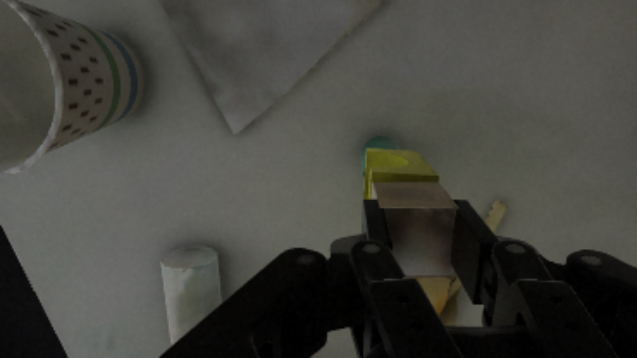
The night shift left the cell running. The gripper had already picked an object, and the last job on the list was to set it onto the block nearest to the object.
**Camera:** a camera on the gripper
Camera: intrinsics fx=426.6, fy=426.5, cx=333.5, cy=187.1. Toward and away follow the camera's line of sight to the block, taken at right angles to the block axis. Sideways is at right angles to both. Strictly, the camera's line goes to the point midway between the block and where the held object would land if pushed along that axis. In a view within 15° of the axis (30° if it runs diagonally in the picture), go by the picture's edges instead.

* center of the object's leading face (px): (403, 213)
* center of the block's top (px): (402, 206)
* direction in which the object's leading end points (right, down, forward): [-0.02, -0.33, 0.94]
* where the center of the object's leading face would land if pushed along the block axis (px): (402, 209)
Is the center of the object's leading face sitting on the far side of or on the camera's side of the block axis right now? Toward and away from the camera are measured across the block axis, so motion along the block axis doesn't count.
far side
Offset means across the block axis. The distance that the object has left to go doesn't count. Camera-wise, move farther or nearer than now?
Nearer
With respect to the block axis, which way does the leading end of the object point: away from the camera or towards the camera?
towards
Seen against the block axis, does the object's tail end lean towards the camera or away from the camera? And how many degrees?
5° away
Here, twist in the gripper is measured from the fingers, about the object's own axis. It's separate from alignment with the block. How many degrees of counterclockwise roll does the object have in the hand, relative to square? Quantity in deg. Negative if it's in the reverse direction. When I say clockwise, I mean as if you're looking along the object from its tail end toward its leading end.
0
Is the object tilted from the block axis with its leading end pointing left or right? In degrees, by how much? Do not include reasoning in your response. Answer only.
1° left
